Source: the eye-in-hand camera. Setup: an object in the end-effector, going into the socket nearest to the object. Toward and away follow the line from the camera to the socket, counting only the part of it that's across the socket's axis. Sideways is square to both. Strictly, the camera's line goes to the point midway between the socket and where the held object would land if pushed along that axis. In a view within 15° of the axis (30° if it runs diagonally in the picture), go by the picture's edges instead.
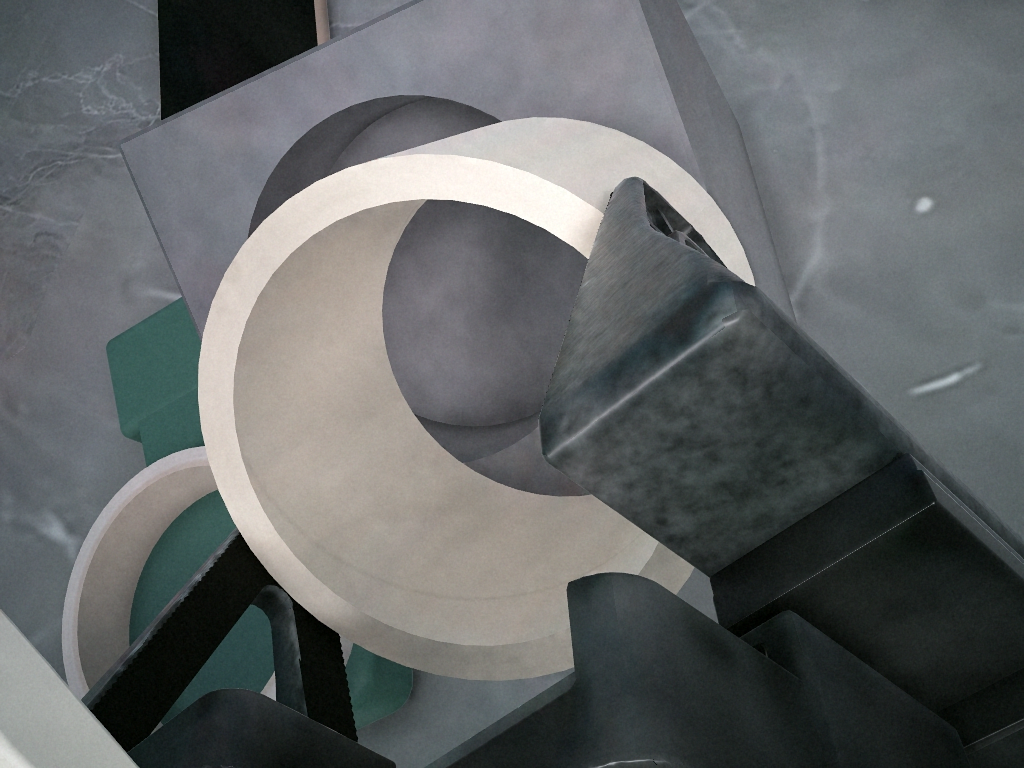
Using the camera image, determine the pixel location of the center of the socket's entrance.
(413, 287)
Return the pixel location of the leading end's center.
(547, 331)
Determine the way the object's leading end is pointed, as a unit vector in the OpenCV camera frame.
[0.28, -0.30, 0.91]
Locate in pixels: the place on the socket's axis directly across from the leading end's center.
(363, 310)
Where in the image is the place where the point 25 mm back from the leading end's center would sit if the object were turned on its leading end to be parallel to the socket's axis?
(512, 359)
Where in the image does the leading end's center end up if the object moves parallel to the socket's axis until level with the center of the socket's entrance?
(579, 305)
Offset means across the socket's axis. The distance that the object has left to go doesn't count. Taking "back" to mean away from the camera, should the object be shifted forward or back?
back
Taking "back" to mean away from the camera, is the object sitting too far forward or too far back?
too far forward
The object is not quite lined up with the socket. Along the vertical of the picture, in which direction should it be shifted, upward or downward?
Upward
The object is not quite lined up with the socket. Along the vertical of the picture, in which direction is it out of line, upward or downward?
Downward
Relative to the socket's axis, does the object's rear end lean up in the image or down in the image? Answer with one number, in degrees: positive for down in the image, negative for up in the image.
+3
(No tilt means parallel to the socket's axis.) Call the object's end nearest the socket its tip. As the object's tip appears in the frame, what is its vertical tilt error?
Tip tilted up
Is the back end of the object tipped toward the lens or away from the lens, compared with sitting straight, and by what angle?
Away from the lens, 3°
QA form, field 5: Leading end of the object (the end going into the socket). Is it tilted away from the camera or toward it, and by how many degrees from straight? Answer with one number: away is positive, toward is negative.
-3°
